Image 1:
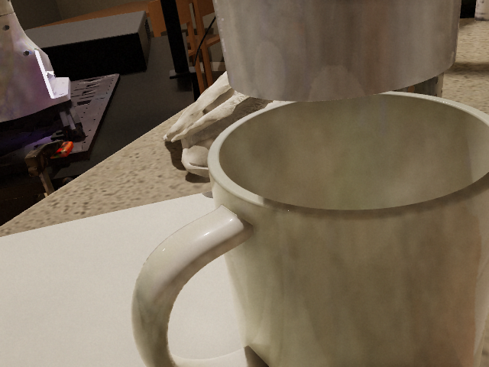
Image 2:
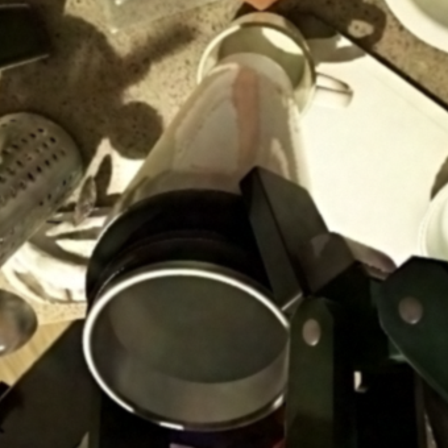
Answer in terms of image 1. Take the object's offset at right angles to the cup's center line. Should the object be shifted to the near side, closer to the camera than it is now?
Yes
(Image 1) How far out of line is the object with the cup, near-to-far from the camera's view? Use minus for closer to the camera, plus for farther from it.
+8.6 mm
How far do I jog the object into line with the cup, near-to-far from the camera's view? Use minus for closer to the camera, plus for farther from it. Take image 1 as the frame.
-8.6 mm
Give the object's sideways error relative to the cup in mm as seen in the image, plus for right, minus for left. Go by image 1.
-3.6 mm
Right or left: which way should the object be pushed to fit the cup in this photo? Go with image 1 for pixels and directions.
It should be pushed to the right.
